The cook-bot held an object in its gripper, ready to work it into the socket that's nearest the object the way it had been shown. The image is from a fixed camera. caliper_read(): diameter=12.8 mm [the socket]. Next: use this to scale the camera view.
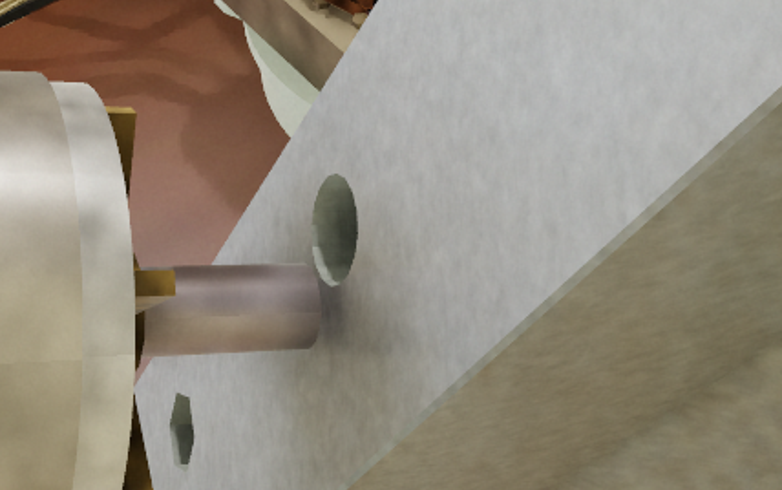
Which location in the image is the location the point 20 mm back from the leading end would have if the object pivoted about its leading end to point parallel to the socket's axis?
(137, 305)
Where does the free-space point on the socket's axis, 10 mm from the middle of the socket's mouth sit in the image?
(253, 227)
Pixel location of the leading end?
(304, 306)
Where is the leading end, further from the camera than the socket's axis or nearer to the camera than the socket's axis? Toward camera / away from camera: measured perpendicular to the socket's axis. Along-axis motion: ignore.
further
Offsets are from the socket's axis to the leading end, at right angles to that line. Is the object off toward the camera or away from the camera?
away from the camera
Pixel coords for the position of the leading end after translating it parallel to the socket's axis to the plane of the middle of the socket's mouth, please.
(323, 306)
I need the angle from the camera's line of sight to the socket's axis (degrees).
66
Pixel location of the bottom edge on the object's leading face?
(305, 349)
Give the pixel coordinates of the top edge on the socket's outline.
(334, 173)
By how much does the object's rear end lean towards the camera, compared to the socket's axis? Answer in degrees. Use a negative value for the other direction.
0
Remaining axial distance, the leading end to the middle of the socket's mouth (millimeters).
2.5 mm
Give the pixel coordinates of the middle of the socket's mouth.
(333, 229)
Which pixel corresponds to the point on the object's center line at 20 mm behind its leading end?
(137, 312)
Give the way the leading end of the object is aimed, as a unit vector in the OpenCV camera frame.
[0.93, 0.03, 0.36]
